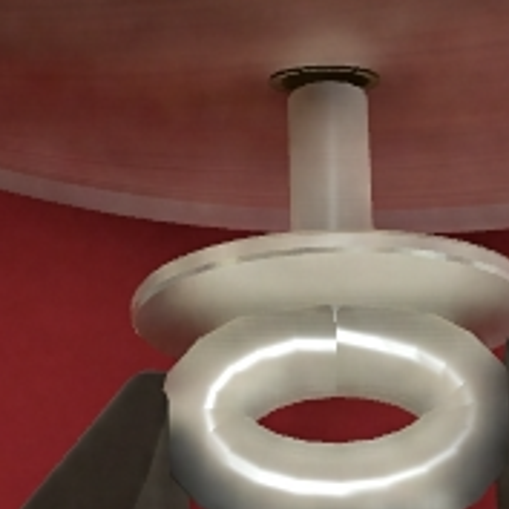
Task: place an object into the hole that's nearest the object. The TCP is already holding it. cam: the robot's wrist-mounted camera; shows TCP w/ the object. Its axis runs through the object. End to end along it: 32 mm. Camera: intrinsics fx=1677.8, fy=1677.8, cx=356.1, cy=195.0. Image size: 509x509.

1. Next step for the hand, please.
Tilt the object's tail end 12.6° away from the viewer, pivoting on its leading end. Then slide it straight in.
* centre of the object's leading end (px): [327, 98]
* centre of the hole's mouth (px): [324, 84]
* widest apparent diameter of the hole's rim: 89 px
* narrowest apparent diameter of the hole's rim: 21 px
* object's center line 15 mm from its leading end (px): [333, 298]
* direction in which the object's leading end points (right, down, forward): [-0.04, -0.92, 0.38]
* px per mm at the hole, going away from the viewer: 3.4
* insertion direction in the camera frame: [-0.02, -0.98, 0.17]
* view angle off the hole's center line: 76.2°
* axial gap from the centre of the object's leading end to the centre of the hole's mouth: 1.1 mm
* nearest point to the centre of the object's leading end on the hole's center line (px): [324, 99]
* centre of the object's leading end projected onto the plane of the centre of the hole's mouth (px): [327, 83]
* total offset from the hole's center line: 0.2 mm
